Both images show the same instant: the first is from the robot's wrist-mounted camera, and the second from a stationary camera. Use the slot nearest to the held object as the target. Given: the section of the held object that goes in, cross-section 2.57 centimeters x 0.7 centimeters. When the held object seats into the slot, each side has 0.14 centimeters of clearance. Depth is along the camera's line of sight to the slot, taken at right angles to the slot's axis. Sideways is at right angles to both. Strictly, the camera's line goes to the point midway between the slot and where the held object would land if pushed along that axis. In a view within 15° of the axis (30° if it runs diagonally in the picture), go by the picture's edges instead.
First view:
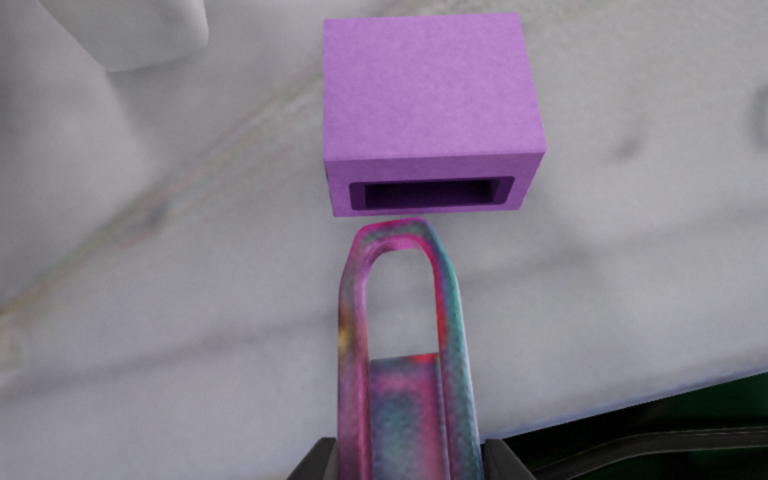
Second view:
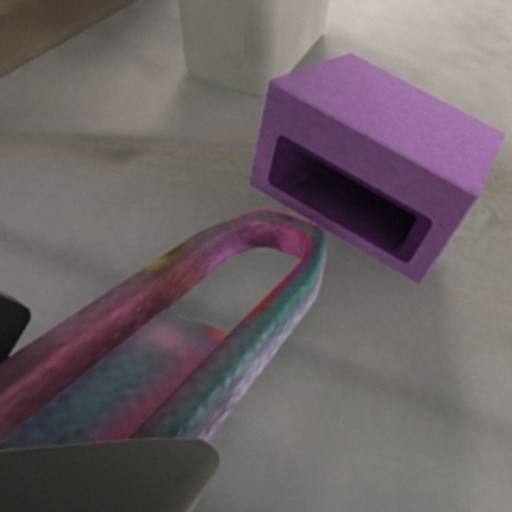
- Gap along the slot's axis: 1 mm

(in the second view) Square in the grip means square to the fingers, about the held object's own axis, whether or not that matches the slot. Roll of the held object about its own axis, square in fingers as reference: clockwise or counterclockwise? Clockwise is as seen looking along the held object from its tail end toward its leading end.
Counterclockwise
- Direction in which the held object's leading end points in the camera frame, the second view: [0.41, -0.53, 0.75]
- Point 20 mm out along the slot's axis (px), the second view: (293, 250)

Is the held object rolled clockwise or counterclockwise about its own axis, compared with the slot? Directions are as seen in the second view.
Counterclockwise

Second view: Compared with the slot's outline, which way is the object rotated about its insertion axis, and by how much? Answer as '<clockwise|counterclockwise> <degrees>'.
counterclockwise 14.7
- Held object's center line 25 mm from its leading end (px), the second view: (222, 296)
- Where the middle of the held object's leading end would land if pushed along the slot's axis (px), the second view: (298, 227)
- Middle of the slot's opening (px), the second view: (345, 200)
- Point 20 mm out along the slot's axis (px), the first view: (438, 281)
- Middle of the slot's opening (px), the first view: (430, 194)
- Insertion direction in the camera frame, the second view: [0.41, -0.53, 0.75]
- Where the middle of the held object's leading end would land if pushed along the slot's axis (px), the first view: (394, 221)
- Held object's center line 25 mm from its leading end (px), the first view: (400, 330)

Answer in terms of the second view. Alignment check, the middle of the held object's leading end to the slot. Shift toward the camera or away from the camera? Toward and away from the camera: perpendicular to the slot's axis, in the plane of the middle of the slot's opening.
Toward

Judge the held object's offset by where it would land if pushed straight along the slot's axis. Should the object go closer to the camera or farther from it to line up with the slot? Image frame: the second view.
Closer
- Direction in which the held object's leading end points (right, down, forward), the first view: [-0.05, -0.90, 0.43]
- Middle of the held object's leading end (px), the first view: (394, 226)
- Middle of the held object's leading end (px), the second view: (295, 229)
